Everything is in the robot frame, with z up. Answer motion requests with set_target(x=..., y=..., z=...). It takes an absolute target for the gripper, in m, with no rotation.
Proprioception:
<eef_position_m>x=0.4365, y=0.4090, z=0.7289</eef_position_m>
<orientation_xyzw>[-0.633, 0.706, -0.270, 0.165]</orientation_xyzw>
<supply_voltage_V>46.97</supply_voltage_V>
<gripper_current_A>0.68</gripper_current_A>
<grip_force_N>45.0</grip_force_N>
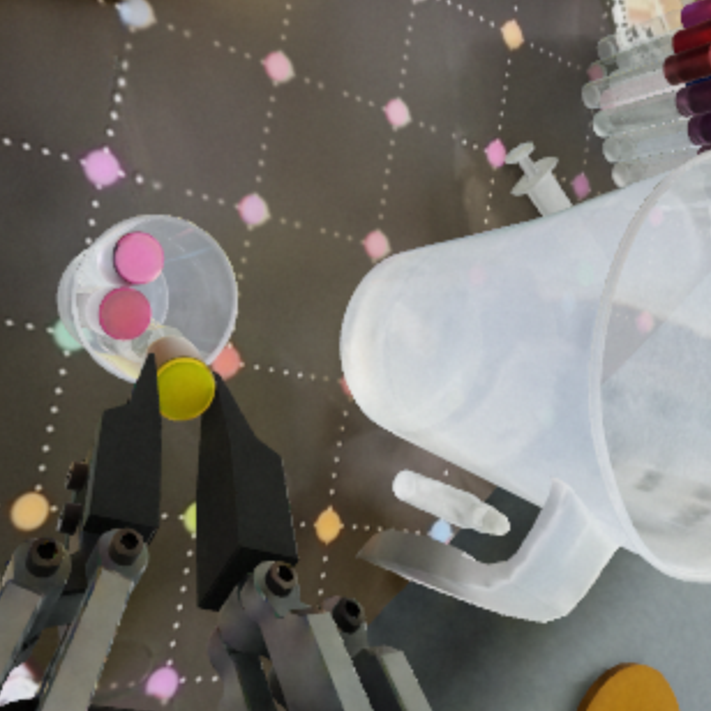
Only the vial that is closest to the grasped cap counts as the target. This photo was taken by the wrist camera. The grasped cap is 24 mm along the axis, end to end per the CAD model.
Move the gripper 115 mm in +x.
set_target(x=0.5515, y=0.4090, z=0.7289)
